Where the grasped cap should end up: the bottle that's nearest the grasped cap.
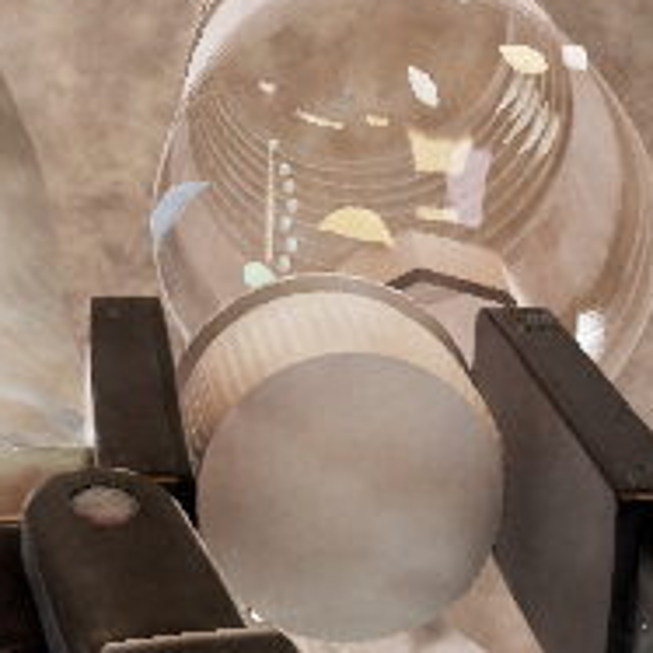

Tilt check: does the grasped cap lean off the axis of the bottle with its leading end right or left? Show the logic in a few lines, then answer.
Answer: Leading end at [319, 425]
10 mm back along its center line: [338, 470]
If it were straight, that would be at [321, 474]
The difference has a component of 17.0 px right
At about 11.2 px/mm, that's 17.0 / 11.2 = 1.5 mm
Its rear end leans asin(1.5 / 10) = 9° that way, so its leading end points left
Answer: left

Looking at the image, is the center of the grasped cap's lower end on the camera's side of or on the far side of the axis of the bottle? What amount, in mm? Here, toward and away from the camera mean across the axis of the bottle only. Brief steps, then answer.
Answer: Leading end at [319, 425], bottle at [433, 380]
Gap along the axis ≈ 13.6 mm
Pushed straight on, it lands at [316, 367]
Its miss has a component of 23.2 px towards the camera
Scale that way ≈ 9.19 px/mm
Offset = 23.2 / 9.19 = 2.5 mm
Answer: camera's side, 2.5 mm

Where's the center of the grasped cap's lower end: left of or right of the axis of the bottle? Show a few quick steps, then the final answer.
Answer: Leading end at [319, 425], bottle at [433, 380]
Gap along the axis ≈ 13.6 mm
Pushed straight on, it lands at [316, 367]
Its miss has a component of 114.3 px left
Scale that way ≈ 9.83 px/mm
Offset = 114.3 / 9.83 = 11.6 mm
Answer: left

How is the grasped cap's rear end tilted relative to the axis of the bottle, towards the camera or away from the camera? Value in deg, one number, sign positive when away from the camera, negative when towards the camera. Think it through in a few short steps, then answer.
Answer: Leading end at [319, 425]
10 mm back along its center line: [338, 470]
If it were straight, that would be at [321, 474]
The difference has a component of 2.1 px towards the camera
At about 10.45 px/mm, that's 2.1 / 10.45 = 0.2 mm
Its rear end leans asin(0.2 / 10) = 1° that way, so its leading end points away from the camera
Answer: -1
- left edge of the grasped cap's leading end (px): [161, 448]
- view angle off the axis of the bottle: 24°
